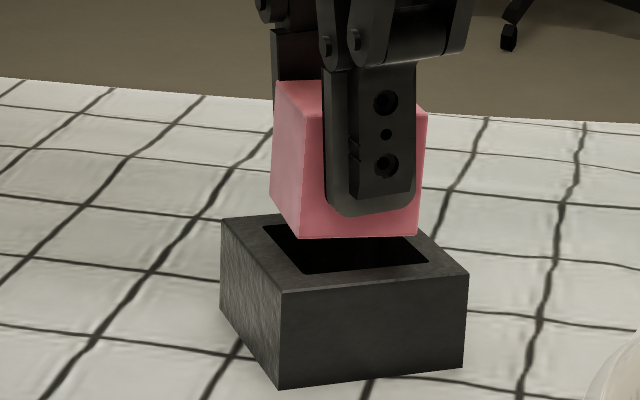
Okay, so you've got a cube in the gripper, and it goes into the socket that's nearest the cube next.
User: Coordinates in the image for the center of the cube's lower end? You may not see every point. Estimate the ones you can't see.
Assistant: [341, 215]
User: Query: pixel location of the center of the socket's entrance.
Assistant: [343, 243]
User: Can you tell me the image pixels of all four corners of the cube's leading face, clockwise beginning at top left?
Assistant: [267, 195], [381, 193], [418, 237], [296, 240]
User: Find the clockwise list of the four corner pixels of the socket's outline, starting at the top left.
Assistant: [260, 225], [380, 215], [431, 262], [304, 275]
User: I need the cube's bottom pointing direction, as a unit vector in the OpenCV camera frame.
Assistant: [-0.07, 0.94, 0.33]
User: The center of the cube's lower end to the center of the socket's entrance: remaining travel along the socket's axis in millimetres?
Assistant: 10 mm
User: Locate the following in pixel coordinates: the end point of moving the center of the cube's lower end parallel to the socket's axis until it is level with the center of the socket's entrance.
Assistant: [339, 249]
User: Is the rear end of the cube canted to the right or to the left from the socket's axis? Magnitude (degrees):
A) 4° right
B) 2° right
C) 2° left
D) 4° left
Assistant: B
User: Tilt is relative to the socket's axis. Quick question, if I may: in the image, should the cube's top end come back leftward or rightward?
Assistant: It should come back 2° leftward.
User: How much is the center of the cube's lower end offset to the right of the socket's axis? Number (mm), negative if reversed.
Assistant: -1
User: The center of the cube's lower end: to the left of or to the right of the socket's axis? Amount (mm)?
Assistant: 1 mm left
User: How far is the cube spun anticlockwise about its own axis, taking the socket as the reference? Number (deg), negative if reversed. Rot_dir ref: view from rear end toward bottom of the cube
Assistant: -5
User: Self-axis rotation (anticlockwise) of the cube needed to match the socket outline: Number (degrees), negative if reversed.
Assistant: 5
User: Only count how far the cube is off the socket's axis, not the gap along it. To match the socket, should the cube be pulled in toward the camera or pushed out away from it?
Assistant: Pushed out
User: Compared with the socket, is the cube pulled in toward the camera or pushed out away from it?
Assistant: Pulled in
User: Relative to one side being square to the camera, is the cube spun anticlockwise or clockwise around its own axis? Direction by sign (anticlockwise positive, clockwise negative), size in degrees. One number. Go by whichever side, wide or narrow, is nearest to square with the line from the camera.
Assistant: 17
